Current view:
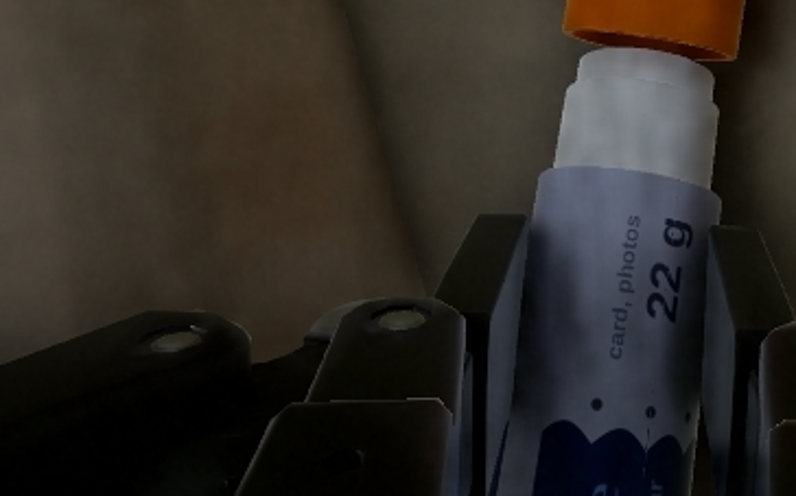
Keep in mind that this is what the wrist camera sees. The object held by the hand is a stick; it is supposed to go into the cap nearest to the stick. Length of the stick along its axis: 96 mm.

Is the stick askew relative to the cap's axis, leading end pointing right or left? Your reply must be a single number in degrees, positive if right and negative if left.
-1
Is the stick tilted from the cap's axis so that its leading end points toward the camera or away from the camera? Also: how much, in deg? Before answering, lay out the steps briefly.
If it were straight, the stick would be seen about 86° from end-on
It's seen about 71° from end-on
Its rear end leans 86 - 71 = 15° toward the camera, so its leading end points away from the camera
Answer: Away, 15°
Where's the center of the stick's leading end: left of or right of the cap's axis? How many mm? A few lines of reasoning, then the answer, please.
Leading end at (646, 72), cap at (648, 46)
Gap along the axis ≈ 4.1 mm
Pushed straight in, it lands at (650, 46)
Its miss has a component of 1.7 px right
Scale that way ≈ 6.56 px/mm
Offset = 1.7 / 6.56 = 0.3 mm
Answer: Right, 0.3 mm
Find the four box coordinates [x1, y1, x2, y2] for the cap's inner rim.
[571, 30, 726, 60]
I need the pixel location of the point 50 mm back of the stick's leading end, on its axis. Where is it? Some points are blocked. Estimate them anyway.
(597, 421)
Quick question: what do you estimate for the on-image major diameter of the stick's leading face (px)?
136 px
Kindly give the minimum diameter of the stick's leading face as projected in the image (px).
44 px
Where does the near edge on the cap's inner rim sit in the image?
(650, 37)
